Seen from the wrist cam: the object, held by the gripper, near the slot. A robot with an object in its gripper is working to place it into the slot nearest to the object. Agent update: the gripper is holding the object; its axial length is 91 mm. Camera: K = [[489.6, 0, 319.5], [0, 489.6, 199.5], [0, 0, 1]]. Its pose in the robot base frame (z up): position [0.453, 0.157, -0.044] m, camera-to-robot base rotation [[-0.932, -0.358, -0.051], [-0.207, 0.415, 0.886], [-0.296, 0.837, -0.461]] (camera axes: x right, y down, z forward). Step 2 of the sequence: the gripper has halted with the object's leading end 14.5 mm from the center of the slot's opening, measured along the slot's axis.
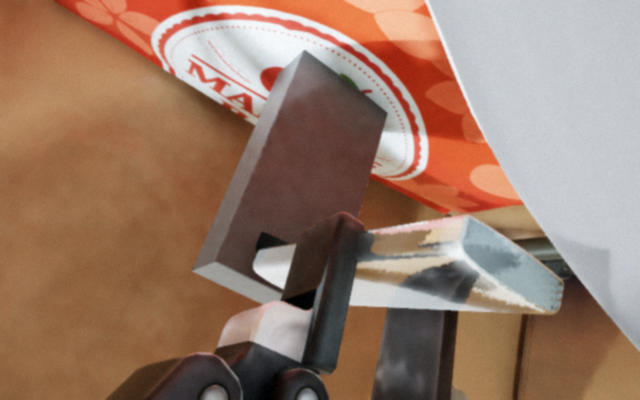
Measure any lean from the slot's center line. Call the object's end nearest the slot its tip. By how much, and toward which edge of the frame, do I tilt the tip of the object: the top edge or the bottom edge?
5° toward the bottom edge
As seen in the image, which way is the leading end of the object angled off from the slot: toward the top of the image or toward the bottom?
top
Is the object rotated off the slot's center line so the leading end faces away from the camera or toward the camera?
away
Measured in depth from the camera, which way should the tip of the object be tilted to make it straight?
Toward the camera
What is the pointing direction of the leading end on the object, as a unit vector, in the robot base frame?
[0.39, 0.92, -0.10]
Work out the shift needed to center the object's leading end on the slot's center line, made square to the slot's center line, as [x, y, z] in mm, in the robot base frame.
[-4.2, 1.8, -11.8]
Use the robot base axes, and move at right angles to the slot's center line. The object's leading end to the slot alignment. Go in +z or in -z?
-z
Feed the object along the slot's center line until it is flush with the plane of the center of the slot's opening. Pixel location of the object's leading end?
(271,282)
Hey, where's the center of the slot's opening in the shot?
(291,259)
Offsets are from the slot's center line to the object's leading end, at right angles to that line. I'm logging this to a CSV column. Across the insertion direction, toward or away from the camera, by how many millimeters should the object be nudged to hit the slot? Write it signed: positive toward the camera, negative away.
-10.9
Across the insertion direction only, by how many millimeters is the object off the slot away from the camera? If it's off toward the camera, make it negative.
-10.9 mm
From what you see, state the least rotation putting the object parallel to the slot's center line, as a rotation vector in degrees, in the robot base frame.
[6, -2, 0]
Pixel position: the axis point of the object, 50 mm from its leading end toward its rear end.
(380,274)
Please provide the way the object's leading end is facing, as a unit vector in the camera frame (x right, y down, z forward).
[-0.52, 0.15, 0.84]
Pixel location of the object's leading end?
(291,277)
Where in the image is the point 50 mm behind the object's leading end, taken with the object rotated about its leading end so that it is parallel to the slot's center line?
(385,255)
